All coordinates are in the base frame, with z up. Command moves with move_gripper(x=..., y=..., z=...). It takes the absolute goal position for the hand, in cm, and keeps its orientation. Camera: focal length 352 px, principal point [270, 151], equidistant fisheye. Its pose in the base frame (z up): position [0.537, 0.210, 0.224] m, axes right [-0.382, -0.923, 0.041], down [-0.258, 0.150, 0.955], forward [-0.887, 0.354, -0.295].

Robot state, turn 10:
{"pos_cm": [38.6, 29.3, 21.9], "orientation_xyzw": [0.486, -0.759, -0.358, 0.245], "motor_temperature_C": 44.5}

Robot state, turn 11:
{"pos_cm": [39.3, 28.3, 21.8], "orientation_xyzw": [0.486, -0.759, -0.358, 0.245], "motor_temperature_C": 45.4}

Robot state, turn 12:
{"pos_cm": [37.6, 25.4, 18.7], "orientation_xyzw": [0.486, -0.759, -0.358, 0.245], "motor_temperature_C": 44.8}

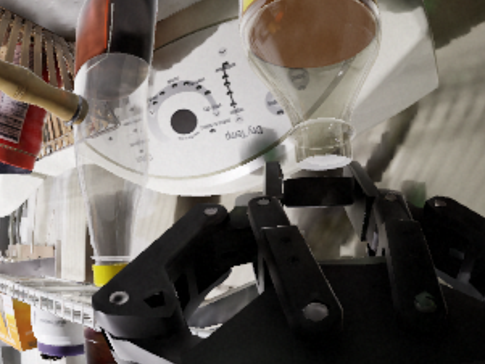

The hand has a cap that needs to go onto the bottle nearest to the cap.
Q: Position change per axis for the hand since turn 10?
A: [-1.0, -3.9, -3.2]
